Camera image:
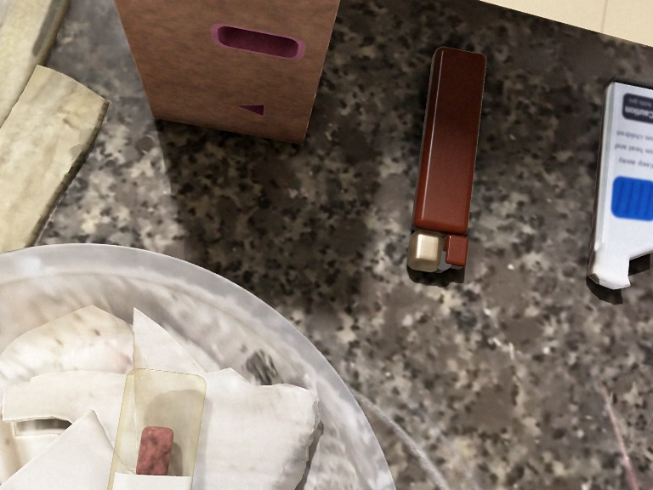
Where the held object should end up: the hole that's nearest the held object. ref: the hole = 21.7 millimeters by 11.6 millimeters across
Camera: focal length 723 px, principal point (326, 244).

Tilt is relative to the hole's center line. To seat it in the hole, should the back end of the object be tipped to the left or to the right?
left
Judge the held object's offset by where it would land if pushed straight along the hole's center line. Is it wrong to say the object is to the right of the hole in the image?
Yes
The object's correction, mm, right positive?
7 mm
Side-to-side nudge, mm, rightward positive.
7 mm
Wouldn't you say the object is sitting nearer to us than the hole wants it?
No
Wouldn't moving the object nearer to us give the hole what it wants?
Yes
